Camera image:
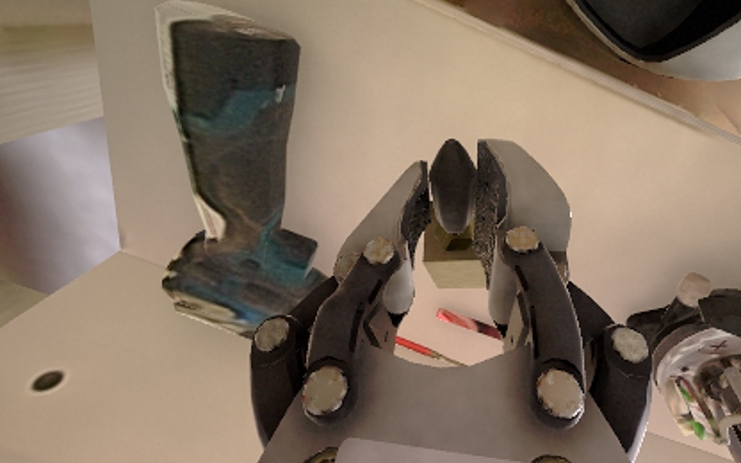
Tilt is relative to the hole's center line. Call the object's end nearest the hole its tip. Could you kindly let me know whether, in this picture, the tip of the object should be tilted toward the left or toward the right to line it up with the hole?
The tip should be tilted toward the right.
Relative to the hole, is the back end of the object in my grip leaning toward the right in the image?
Yes
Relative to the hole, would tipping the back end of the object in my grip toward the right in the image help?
No
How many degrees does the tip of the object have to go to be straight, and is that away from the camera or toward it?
8°, away from the camera
